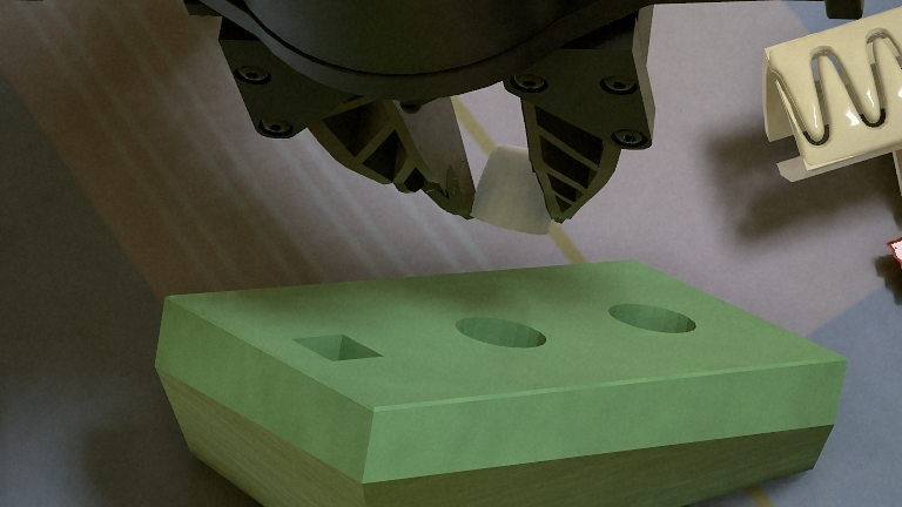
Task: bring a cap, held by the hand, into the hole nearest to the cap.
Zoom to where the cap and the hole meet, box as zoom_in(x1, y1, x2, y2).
zoom_in(340, 70, 660, 390)
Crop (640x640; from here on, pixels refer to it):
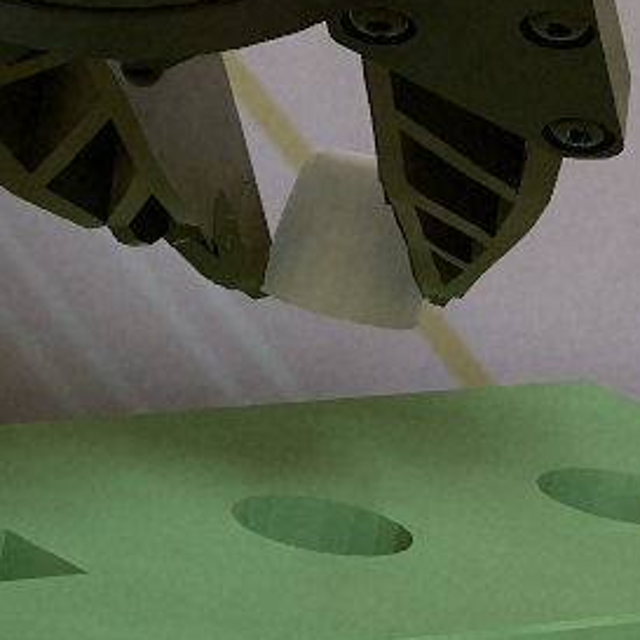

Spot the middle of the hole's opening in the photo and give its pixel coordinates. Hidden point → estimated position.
(322, 525)

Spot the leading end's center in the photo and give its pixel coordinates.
(338, 306)

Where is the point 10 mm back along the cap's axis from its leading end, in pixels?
(364, 203)

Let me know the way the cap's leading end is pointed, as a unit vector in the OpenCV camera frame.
[-0.24, 0.96, 0.15]

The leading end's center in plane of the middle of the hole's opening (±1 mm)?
no

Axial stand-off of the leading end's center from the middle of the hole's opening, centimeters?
2.14 cm

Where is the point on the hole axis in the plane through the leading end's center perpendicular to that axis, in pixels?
(360, 308)

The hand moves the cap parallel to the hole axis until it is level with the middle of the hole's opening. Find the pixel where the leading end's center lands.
(300, 523)

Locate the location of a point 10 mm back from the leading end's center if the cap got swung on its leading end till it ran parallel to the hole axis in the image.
(356, 204)

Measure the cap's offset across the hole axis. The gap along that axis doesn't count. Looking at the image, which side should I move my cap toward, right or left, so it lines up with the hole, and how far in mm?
Right, 2.1 mm

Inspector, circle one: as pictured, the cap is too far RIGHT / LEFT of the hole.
Left

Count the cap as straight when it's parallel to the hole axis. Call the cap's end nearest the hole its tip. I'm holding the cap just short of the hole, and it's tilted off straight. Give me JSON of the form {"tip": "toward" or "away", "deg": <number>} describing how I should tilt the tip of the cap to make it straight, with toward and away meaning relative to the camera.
{"tip": "away", "deg": 6.8}

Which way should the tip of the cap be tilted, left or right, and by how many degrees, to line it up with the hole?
Right, 3.9 degrees

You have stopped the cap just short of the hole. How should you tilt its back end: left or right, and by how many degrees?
Left, 3.9°
